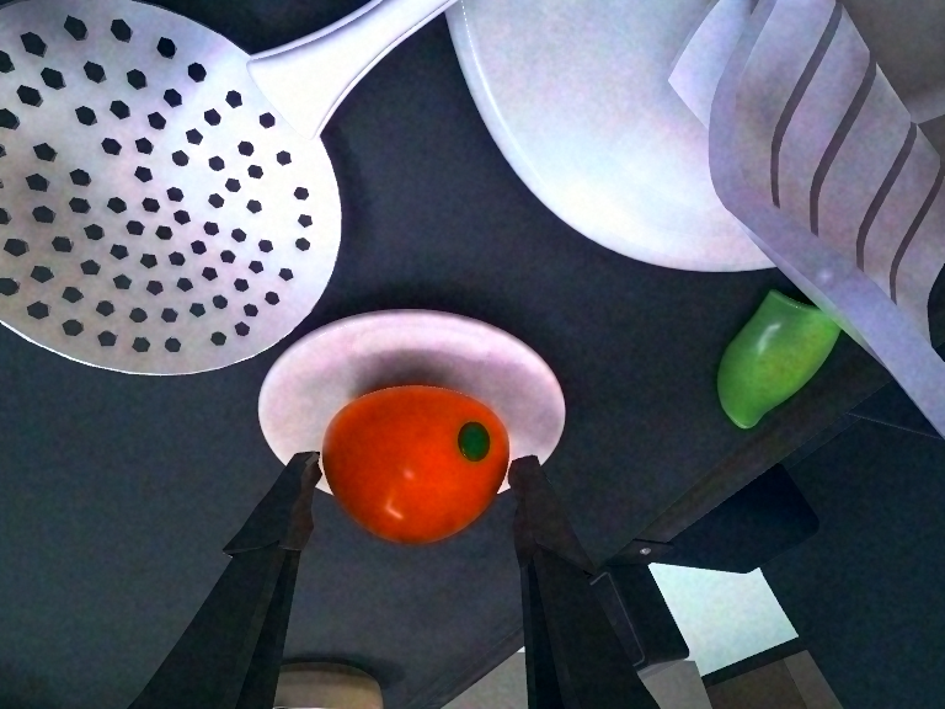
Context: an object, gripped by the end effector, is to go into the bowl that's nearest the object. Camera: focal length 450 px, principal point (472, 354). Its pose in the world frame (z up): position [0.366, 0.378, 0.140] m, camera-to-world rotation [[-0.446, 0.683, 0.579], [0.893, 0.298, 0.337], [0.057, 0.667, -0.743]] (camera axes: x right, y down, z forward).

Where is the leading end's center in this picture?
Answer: (418, 449)

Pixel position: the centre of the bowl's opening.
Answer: (416, 435)

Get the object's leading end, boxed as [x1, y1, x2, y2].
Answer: [323, 384, 508, 500]

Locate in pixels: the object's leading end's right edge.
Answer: (508, 451)

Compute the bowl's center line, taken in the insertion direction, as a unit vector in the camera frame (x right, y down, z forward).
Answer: [-0.06, -0.67, 0.74]

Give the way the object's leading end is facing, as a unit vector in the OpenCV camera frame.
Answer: [-0.05, -0.65, 0.76]

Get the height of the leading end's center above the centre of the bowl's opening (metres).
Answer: 0.008 m

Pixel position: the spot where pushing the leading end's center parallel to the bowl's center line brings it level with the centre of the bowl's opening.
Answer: (418, 428)

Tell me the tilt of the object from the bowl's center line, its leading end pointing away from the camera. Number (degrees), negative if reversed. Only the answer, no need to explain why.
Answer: 1

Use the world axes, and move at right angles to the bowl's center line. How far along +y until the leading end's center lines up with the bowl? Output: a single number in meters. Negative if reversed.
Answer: 0.001

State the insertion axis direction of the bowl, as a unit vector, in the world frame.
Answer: [0.00, 0.00, -1.00]

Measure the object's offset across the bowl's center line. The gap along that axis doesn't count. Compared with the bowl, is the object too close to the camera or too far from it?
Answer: Too close

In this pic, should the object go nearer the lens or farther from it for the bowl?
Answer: Farther

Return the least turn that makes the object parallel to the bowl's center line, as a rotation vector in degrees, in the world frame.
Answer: [-1, 1, 0]

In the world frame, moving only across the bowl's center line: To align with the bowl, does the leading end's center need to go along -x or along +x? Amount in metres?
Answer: +x, 0.004 m

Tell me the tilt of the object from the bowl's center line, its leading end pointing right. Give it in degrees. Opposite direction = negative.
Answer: 0
